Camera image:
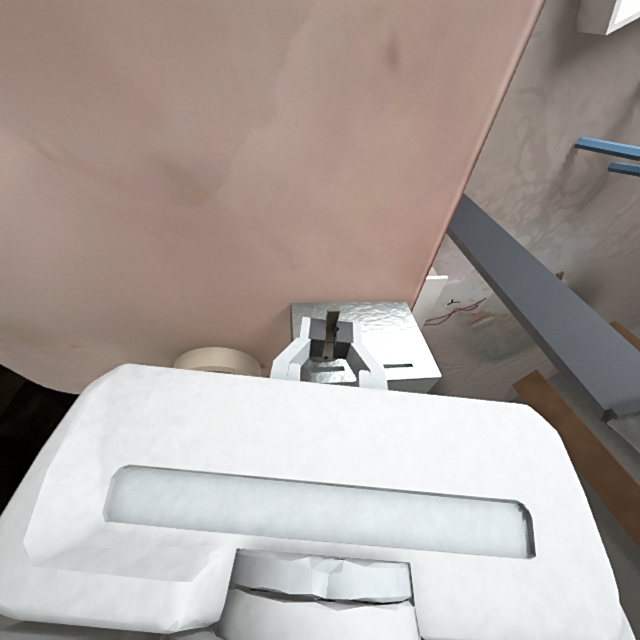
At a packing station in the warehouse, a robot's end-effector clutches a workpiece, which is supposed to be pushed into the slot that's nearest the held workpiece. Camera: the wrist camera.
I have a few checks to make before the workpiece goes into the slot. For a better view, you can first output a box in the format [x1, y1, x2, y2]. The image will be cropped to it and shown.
[280, 260, 400, 380]
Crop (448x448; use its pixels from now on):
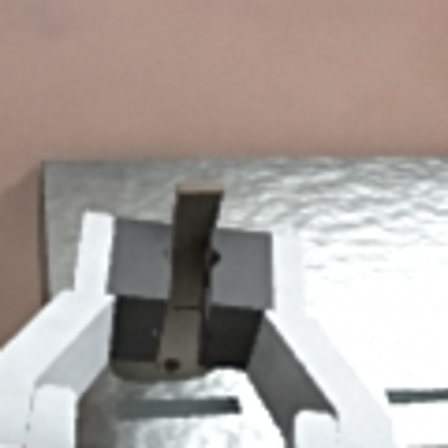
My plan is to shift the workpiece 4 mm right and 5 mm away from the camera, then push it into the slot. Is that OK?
Not yet. That move goes the wrong way. Move the workpiece 4 mm right and 5 mm toward the camera. Then push it straight in.
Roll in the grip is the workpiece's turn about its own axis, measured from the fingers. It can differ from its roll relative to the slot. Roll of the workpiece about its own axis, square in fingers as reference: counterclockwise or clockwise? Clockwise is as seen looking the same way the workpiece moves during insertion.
counterclockwise
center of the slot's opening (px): (179, 408)
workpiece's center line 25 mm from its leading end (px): (178, 299)
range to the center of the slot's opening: 18.7 cm
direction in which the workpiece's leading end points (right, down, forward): [-0.09, 0.65, 0.75]
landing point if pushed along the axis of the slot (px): (162, 381)
